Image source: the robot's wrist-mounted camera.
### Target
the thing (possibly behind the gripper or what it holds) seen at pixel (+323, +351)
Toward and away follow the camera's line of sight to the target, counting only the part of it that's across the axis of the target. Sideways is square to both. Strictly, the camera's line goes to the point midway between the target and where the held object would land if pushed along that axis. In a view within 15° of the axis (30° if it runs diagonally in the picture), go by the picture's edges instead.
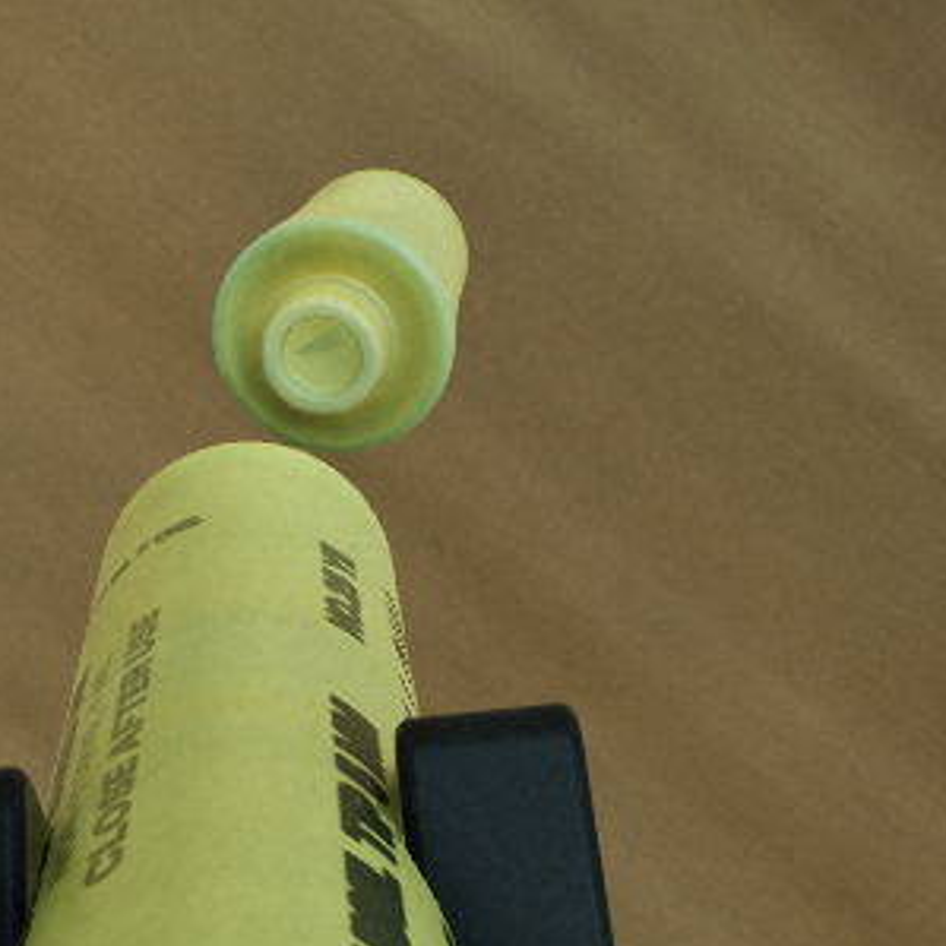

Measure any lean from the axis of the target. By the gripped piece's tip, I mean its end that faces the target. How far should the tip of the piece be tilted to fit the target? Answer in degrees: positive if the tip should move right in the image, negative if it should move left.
+6°
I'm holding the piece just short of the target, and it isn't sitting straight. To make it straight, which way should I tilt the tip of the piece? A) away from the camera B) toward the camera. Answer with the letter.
B
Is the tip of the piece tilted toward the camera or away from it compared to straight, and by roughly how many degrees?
Away from the camera, 13°
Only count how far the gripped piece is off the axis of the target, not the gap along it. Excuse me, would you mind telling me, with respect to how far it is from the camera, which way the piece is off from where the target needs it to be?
Too far from the camera
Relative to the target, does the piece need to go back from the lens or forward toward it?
Forward toward the lens, 5.6 mm.
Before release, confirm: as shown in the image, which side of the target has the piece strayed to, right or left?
Right
